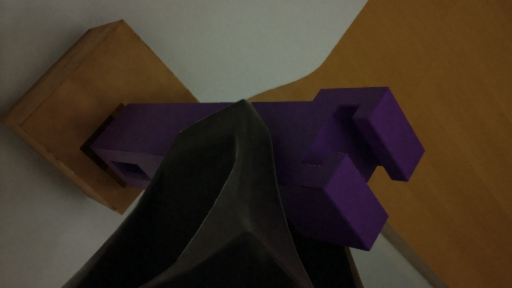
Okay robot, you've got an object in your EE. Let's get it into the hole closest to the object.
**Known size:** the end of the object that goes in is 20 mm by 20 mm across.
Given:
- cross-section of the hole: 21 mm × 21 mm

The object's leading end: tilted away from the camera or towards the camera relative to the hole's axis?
Towards
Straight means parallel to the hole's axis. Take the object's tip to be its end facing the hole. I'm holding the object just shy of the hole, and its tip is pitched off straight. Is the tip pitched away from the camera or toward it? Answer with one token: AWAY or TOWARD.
TOWARD
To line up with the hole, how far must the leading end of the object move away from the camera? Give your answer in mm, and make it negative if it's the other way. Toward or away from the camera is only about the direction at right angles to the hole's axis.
0
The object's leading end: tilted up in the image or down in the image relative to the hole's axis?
Down
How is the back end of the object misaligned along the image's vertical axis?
Tilted up
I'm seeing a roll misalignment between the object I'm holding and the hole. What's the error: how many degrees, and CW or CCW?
2° CW
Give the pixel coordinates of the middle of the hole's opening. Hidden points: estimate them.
(122, 145)
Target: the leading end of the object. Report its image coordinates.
(126, 144)
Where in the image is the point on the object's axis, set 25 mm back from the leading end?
(166, 148)
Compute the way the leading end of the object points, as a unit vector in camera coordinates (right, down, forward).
[-0.66, -0.04, 0.75]
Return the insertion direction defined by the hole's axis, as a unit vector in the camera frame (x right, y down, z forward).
[-0.53, -0.08, 0.84]
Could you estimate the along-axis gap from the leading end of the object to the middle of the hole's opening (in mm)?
2
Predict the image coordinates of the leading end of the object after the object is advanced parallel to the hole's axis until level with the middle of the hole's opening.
(123, 144)
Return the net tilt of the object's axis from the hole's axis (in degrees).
9
